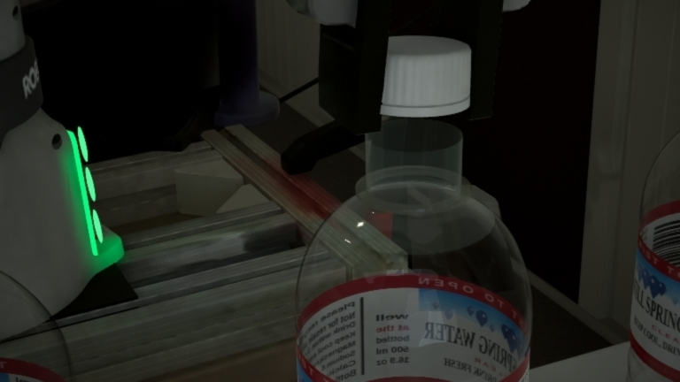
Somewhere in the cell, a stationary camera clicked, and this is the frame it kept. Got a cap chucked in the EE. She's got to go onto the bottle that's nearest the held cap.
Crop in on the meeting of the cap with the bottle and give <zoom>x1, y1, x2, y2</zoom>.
<zoom>290, 0, 560, 270</zoom>
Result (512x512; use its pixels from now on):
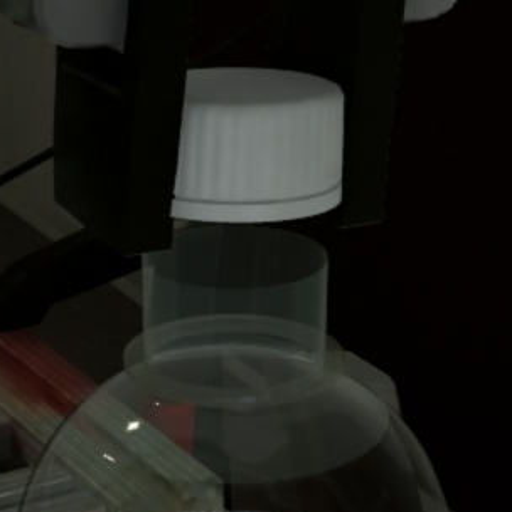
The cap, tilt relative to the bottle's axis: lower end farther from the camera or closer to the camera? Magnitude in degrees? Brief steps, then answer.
If it were straight, the cap would be seen about 72° from end-on
It's seen about 76° from end-on
Its back end leans 76 - 72 = 4° farther from the camera, so its lower end points closer to the camera
Answer: closer, 4 degrees
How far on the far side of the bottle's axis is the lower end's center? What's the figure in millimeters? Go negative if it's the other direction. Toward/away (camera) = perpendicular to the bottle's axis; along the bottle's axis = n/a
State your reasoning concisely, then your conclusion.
Lower end at [233, 195], bottle at [233, 352]
Gap along the axis ≈ 20.5 mm
Pushed straight on, it lands at [233, 339]
Its miss has a component of 13.1 px farther from the camera
Scale that way ≈ 2.84 px/mm
Offset = 13.1 / 2.84 = 4.6 mm
Answer: 4.6
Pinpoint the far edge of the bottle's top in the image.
[233, 311]
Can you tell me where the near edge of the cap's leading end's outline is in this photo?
[233, 222]
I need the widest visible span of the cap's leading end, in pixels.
213 px
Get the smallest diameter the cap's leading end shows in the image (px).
50 px
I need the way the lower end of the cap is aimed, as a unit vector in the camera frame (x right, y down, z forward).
[0.00, 0.95, 0.32]
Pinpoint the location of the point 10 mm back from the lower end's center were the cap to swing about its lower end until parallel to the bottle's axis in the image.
[234, 122]
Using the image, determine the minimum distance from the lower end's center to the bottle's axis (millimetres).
4.6 mm
